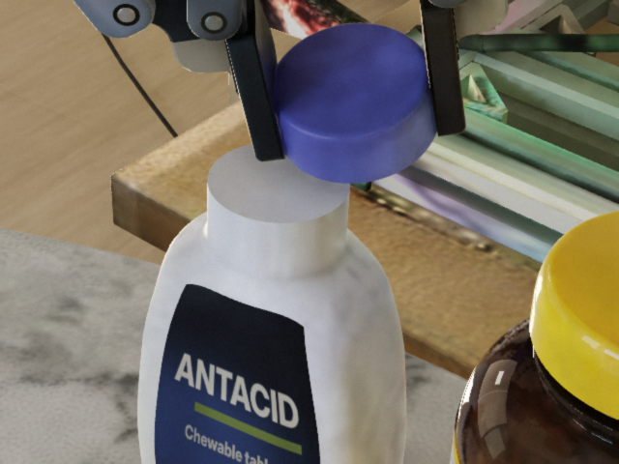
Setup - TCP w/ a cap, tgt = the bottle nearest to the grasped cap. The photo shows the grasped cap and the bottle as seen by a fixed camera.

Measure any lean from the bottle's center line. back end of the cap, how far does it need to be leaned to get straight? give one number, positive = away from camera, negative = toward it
+16°

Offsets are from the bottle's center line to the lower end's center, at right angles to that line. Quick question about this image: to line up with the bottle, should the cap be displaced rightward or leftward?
It should be displaced leftward.

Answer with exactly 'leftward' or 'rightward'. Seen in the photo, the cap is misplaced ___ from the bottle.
rightward

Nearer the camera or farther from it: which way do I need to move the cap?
Nearer the camera.

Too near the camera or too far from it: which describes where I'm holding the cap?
Too far from it.

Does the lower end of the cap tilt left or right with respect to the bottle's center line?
Right

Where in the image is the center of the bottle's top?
[278, 180]

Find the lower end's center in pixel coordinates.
[358, 122]

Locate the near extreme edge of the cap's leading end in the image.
[361, 184]

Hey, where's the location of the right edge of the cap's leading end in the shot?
[441, 115]

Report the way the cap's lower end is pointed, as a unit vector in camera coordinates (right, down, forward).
[0.16, 0.62, 0.76]

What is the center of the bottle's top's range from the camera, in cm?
36.0 cm

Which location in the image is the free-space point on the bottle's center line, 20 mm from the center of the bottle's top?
[281, 109]

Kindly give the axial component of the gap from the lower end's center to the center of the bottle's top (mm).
14.3 mm

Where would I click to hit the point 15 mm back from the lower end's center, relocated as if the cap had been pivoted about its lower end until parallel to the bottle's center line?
[362, 67]

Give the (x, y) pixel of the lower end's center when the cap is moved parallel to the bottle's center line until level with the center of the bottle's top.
[354, 171]

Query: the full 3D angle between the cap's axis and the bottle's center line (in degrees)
19°
